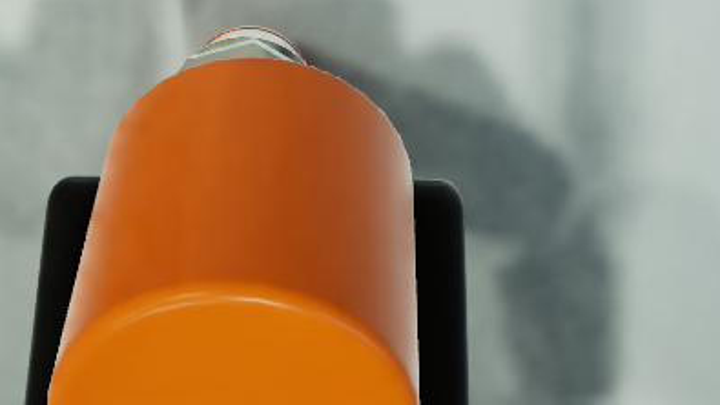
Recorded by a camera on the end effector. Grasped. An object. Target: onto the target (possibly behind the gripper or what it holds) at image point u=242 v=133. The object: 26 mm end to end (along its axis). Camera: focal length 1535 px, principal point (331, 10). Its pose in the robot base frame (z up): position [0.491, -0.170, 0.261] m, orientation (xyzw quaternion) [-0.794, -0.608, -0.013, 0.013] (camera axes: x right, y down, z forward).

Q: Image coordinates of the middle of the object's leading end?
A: (259, 178)

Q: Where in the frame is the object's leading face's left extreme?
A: (105, 173)

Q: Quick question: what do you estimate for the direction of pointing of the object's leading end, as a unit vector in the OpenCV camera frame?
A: [0.03, -0.53, 0.85]

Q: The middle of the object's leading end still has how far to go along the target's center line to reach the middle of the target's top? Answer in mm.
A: Can't tell exactly when looking along the axis: roughly 35 to 52 mm. A side view would settle it.

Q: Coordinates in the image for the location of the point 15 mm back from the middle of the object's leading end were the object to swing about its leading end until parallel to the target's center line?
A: (256, 200)

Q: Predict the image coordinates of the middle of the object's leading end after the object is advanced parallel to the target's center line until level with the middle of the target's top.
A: (263, 138)

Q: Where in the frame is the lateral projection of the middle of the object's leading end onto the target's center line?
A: (230, 171)

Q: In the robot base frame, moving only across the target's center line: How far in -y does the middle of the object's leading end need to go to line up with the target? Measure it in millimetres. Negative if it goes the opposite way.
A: +2

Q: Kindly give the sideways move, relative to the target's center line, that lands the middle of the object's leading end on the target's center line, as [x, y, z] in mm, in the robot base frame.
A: [-1.1, -2.0, 0.0]

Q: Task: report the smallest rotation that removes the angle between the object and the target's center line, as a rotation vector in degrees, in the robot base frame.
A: [-12, -30, 0]

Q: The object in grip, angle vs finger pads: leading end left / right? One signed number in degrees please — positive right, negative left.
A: +1

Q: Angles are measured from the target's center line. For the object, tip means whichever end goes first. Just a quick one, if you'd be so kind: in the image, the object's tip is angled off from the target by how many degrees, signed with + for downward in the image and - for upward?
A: -32°

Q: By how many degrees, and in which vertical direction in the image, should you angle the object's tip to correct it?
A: 32° down

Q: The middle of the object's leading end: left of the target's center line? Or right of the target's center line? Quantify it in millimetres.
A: 2 mm right

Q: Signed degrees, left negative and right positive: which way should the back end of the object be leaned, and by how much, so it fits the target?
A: +3°

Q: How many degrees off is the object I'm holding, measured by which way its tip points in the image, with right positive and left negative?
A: 3°
